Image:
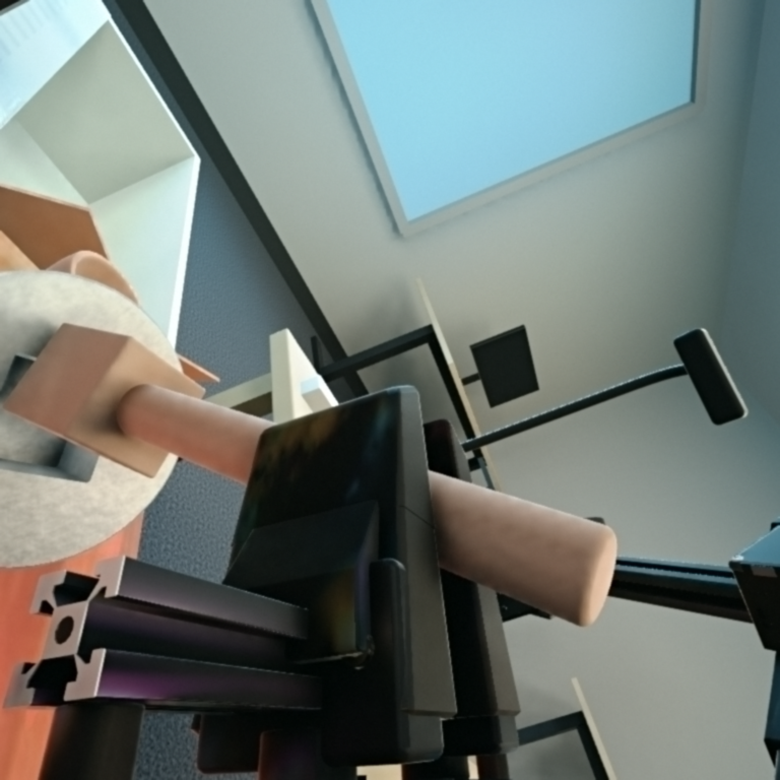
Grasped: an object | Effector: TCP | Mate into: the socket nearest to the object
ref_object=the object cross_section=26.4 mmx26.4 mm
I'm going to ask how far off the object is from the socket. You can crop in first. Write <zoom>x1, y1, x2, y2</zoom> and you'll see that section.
<zoom>0, 220, 370, 590</zoom>
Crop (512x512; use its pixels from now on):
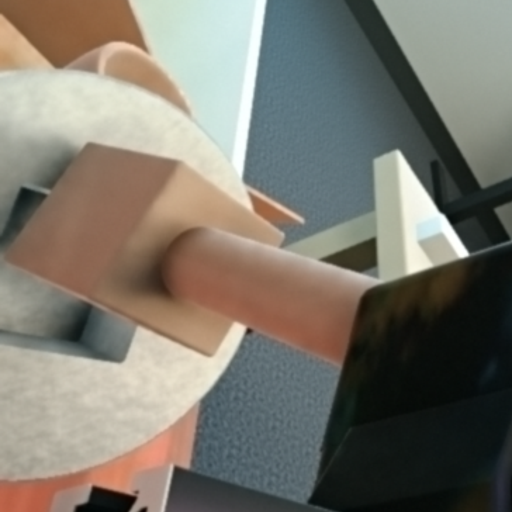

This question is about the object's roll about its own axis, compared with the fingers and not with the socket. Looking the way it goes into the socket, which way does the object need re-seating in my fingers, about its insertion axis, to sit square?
Counterclockwise

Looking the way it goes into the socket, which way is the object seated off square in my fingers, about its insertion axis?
Clockwise

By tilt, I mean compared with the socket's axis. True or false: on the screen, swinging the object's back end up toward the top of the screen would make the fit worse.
False

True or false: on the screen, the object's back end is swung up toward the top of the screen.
False

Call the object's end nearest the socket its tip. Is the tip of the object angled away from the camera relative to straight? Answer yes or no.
no

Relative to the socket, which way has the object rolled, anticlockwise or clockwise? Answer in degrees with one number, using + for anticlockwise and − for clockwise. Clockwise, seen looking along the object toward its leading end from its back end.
-13.4

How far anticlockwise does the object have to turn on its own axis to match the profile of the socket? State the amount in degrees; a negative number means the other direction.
13.4

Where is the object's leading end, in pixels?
(105, 232)

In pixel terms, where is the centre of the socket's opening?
(76, 278)

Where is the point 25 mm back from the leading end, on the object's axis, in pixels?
(174, 255)

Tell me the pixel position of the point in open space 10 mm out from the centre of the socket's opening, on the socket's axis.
(98, 286)

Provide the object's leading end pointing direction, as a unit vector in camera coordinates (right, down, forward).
[-0.81, -0.17, 0.56]

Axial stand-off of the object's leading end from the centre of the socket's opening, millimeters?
3.5 mm

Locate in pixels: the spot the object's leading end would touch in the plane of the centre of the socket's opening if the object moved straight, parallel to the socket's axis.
(97, 230)

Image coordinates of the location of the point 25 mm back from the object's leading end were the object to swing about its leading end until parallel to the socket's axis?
(166, 248)

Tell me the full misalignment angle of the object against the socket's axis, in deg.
4.5°
